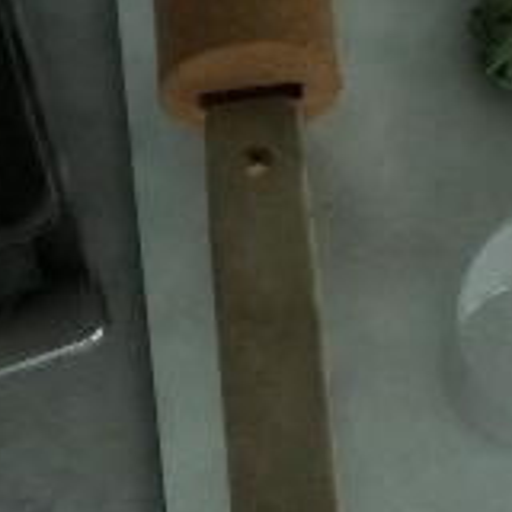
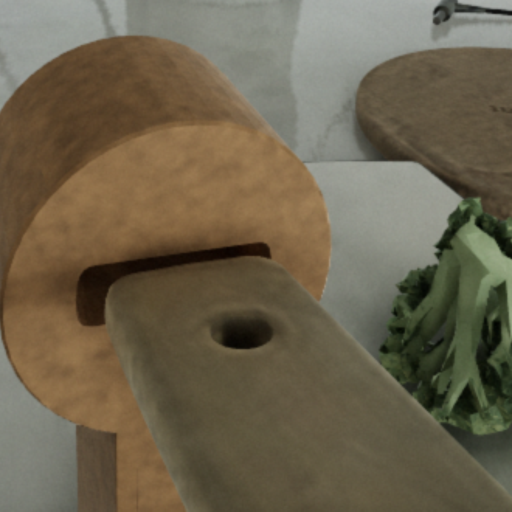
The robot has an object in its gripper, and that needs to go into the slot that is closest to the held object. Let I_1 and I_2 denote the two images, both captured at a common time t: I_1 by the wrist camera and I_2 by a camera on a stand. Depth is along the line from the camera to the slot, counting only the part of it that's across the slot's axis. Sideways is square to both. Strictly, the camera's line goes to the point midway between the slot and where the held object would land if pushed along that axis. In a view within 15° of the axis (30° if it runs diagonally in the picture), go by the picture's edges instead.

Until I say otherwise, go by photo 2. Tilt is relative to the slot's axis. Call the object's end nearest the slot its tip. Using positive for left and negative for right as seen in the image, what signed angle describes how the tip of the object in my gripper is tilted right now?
4.6°

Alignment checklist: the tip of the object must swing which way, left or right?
right

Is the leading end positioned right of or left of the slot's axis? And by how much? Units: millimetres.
1.3 mm right

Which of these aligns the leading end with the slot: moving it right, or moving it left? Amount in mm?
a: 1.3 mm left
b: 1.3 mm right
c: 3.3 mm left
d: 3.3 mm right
a

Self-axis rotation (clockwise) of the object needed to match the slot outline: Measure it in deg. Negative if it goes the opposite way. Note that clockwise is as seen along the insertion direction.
-0.1

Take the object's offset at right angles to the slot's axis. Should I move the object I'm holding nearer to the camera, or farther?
I should move it farther.

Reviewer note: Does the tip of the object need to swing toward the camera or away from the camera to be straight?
The tip needs to swing 7.6° toward the camera.

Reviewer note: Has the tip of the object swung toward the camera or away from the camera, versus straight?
The tip has swung 7.6° away from the camera.
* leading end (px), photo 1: [250, 104]
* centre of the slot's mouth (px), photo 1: [250, 96]
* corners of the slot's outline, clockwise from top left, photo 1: [194, 94], [302, 81], [304, 99], [200, 111]
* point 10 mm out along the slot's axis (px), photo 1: [252, 130]
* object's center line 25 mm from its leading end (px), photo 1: [257, 185]
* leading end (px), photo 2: [187, 281]
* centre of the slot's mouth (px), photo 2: [177, 283]
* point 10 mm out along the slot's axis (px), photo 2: [198, 328]
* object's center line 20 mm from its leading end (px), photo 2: [240, 357]
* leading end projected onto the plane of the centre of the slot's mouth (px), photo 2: [179, 266]
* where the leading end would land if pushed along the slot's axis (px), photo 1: [249, 91]
